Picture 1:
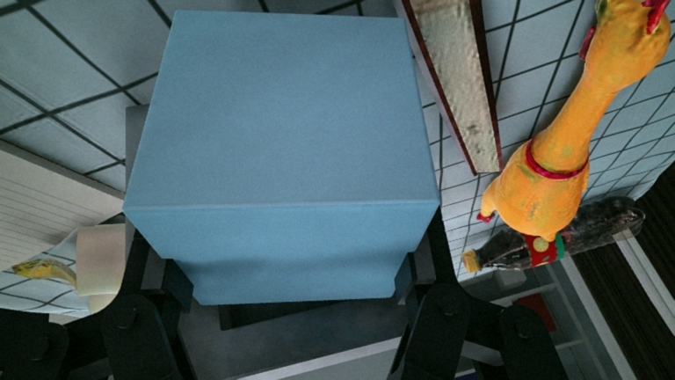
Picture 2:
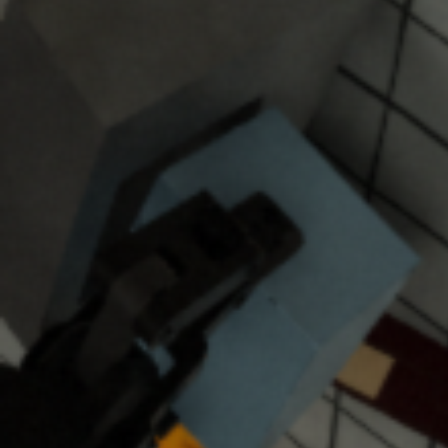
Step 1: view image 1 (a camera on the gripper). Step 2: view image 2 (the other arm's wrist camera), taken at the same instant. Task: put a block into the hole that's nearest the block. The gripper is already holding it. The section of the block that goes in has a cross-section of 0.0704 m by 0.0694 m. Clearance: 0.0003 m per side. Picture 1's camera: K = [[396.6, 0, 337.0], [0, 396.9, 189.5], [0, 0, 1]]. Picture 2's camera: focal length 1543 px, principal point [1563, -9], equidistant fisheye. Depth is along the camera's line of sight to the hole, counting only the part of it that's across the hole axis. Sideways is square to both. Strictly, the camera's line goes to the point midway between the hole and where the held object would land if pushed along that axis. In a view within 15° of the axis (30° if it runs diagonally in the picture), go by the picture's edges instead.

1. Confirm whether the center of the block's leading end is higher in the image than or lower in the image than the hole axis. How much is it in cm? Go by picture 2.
0.04 cm higher

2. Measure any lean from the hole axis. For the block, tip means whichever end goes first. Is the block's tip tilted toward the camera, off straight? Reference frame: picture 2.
Yes.

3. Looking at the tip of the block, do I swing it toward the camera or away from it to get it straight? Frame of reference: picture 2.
Away

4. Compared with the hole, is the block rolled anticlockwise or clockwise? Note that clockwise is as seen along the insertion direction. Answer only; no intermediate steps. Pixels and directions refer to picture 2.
Clockwise
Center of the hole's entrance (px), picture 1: [297, 226]
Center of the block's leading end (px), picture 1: [298, 219]
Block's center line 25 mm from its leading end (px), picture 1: [295, 186]
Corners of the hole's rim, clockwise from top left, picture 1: [203, 171], [356, 144], [402, 288], [220, 331]
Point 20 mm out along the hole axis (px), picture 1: [295, 205]
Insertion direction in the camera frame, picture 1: [-0.06, 0.48, 0.88]
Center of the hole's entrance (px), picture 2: [169, 198]
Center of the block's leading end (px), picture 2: [178, 208]
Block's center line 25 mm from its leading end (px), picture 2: [229, 265]
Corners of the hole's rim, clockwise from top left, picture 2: [121, 178], [269, 89], [209, 215], [75, 308]
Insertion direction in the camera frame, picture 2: [-0.66, -0.71, -0.24]
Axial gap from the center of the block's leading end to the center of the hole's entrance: 0.42 cm
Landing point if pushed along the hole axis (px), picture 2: [170, 198]
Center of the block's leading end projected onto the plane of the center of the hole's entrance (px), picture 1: [298, 224]

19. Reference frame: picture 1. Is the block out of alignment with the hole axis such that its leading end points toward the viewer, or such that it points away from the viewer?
Toward

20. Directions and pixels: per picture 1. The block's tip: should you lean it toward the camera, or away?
away
